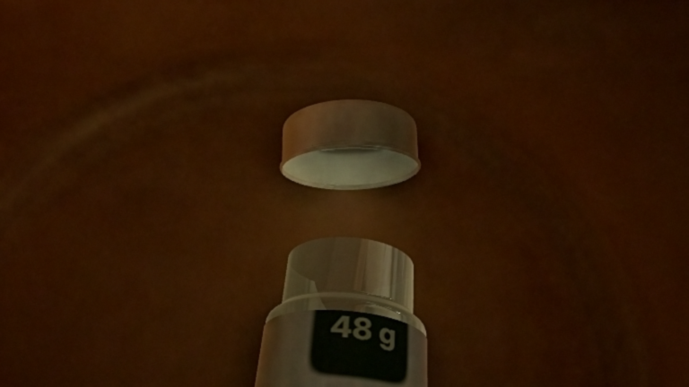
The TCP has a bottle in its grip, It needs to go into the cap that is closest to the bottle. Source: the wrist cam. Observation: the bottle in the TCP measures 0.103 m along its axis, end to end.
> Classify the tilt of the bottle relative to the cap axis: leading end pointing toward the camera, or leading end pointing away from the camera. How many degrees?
away, 15.8°

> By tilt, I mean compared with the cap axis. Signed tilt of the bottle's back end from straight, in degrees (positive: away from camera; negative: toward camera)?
-15.8°

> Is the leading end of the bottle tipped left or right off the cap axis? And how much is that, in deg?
right, 4.9°

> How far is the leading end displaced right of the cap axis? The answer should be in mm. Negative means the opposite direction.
-0.3

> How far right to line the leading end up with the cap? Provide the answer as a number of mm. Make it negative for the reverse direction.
0.3

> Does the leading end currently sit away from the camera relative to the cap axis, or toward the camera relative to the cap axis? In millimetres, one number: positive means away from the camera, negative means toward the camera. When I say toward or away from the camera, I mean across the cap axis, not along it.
5.8

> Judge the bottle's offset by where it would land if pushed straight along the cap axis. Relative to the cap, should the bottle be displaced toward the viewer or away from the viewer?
Toward the viewer

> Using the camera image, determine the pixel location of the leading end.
(350, 265)

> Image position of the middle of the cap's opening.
(350, 170)

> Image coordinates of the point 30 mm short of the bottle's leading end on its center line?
(342, 372)

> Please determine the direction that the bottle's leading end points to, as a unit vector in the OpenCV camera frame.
[0.08, -0.85, 0.52]

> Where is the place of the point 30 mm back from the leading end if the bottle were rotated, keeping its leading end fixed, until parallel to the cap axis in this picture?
(352, 375)

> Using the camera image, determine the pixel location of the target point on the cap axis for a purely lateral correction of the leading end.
(351, 262)

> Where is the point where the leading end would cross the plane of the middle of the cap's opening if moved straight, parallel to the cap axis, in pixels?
(349, 176)
